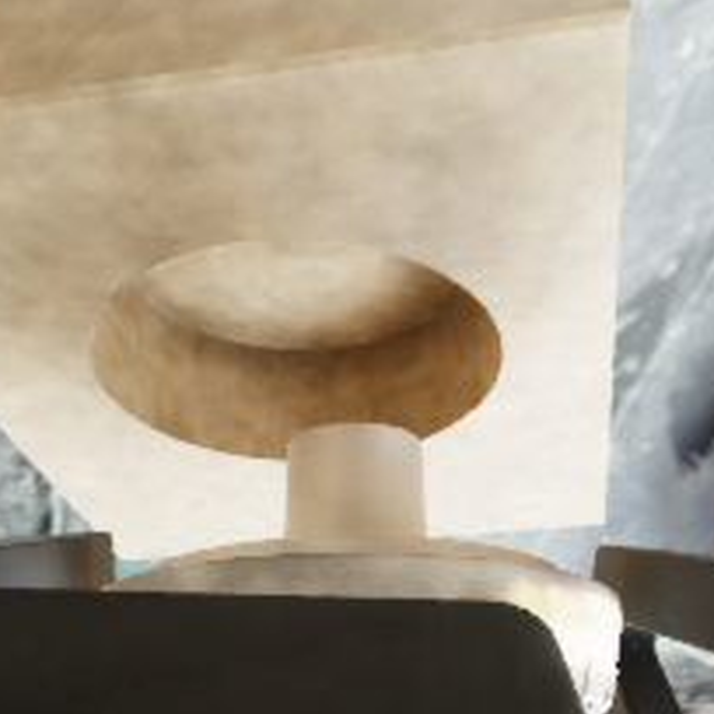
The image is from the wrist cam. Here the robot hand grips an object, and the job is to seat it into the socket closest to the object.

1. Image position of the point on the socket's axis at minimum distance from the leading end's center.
(295, 447)

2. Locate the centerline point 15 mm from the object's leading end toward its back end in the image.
(355, 546)

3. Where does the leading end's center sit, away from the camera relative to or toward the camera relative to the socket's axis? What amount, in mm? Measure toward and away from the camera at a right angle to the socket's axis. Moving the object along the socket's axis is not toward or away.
1.2 mm toward

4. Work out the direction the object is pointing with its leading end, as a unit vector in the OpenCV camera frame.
[0.00, -0.95, 0.31]

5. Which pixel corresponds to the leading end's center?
(355, 444)

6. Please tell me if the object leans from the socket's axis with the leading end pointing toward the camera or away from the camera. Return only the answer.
toward

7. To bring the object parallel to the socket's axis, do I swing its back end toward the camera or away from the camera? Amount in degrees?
9° toward

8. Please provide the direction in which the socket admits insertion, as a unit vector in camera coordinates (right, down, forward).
[-0.01, -0.89, 0.45]

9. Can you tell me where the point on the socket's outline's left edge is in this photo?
(90, 366)

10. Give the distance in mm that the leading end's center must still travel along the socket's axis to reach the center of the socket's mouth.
13.4 mm

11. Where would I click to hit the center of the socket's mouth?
(296, 367)

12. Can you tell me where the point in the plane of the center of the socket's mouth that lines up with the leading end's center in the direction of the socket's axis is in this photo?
(354, 363)
